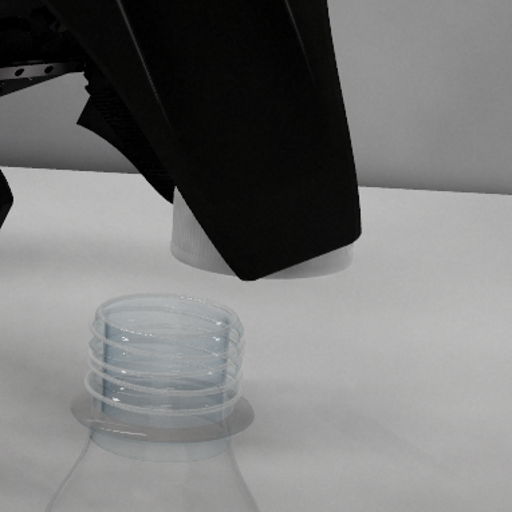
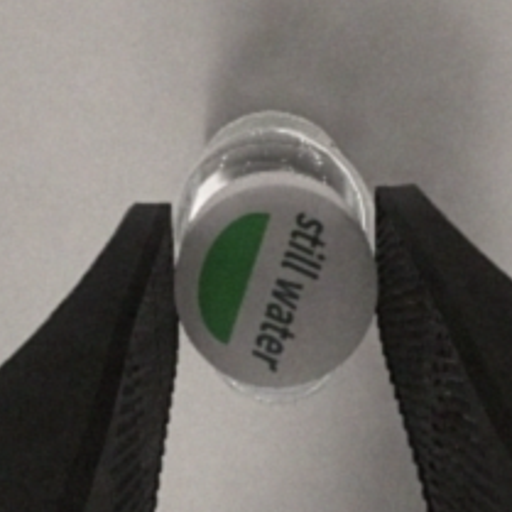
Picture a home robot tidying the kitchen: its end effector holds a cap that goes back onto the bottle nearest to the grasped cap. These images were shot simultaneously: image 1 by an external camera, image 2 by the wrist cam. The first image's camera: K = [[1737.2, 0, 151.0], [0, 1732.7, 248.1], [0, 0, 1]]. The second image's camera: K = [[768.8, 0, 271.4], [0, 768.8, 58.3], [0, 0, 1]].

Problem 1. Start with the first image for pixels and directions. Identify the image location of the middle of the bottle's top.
x=168, y=312

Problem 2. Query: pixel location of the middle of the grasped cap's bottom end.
x=262, y=253

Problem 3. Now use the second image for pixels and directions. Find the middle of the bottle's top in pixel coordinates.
x=277, y=335

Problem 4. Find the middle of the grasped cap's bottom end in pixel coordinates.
x=275, y=265

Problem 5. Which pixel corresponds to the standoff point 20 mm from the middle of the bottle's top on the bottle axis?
x=279, y=380

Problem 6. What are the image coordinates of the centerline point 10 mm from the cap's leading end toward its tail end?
x=276, y=284

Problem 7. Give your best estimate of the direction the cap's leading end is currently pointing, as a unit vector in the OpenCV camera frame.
[0.00, -0.01, 1.00]

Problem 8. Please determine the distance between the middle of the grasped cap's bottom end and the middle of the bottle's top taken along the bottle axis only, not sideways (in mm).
11.6 mm

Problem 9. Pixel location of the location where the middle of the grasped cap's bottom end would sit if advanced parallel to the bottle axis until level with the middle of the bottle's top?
x=274, y=249

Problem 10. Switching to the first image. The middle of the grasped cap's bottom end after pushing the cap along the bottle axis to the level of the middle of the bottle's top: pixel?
x=257, y=318

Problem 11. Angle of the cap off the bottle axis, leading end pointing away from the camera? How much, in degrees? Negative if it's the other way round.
0

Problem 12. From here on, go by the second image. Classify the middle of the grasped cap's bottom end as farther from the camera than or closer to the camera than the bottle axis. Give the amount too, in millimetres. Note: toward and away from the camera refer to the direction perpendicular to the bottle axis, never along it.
closer, 15.4 mm
